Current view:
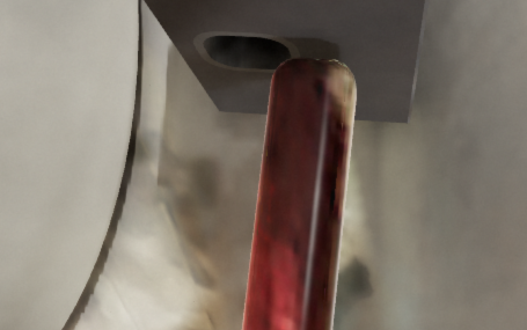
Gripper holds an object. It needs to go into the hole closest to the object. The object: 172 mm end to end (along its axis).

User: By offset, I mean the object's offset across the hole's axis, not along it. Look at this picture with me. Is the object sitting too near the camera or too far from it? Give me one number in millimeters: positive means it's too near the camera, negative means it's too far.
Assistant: +6.0 mm

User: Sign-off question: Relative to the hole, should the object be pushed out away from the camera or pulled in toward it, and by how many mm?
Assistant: Out away from the camera, 6.0 mm

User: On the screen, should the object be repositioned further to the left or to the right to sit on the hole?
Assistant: It should be repositioned further to the left.

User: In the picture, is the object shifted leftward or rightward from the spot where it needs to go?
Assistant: It's shifted rightward.

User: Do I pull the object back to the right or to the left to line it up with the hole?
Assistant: left
